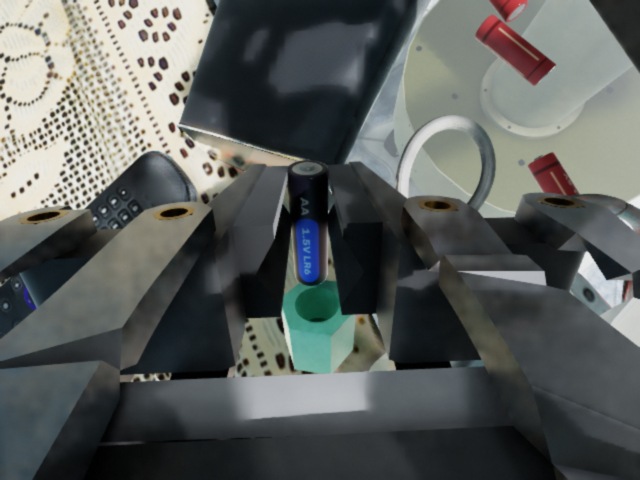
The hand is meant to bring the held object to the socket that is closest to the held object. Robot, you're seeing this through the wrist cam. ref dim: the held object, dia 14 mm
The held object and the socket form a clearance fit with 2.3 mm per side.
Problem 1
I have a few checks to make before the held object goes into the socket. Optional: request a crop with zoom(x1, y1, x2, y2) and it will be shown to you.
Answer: zoom(180, 160, 400, 380)
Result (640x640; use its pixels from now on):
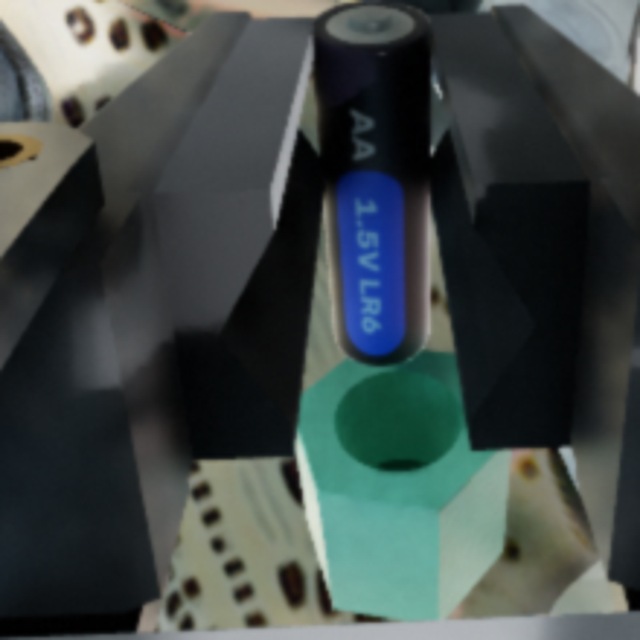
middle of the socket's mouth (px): x=398, y=418
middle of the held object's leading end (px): x=382, y=334
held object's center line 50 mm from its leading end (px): x=369, y=14
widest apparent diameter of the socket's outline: 128 px
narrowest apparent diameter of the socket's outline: 101 px
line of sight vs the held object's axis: 46°
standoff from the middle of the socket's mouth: 7.9 mm
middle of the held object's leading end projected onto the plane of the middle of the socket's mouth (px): x=384, y=371
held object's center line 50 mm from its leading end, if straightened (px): x=363, y=18
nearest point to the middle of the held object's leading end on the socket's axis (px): x=396, y=381

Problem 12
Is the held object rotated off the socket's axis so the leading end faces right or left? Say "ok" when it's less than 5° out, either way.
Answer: ok

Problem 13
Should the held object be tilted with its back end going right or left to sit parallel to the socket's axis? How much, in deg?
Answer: left, 1°

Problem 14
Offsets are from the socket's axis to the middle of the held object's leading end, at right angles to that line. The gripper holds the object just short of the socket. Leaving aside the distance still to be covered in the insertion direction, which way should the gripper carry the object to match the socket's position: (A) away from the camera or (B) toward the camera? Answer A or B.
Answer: B

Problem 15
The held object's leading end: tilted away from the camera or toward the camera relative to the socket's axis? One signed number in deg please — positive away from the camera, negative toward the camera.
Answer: -1
